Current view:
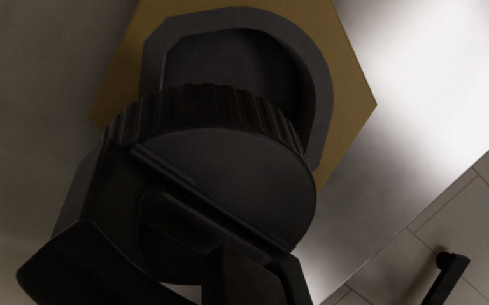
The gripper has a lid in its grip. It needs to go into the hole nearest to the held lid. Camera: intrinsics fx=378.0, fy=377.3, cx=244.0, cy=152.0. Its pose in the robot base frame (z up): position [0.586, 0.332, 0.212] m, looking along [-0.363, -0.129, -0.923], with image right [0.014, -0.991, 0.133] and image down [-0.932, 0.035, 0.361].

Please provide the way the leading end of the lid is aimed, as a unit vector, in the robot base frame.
[0.27, 0.01, -0.96]
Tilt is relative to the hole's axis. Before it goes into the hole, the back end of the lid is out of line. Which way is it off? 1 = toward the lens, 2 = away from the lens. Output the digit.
2
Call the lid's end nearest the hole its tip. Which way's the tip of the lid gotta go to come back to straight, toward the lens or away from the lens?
Away
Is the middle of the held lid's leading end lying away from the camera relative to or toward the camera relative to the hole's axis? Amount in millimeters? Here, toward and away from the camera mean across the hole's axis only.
Away, 6 mm
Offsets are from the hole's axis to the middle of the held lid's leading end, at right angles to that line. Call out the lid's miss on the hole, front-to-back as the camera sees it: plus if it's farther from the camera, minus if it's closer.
+6 mm
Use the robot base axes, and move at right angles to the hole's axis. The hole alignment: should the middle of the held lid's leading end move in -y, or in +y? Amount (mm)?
-y, 18 mm
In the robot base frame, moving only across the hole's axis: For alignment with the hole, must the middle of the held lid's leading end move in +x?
Yes
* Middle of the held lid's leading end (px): (202, 171)
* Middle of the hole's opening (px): (239, 110)
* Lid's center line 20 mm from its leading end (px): (204, 214)
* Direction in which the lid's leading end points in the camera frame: [-0.13, -0.60, 0.79]
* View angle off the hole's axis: 16 degrees
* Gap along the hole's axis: 44 mm
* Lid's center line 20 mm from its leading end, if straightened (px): (204, 199)
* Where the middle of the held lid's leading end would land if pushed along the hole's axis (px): (199, 132)
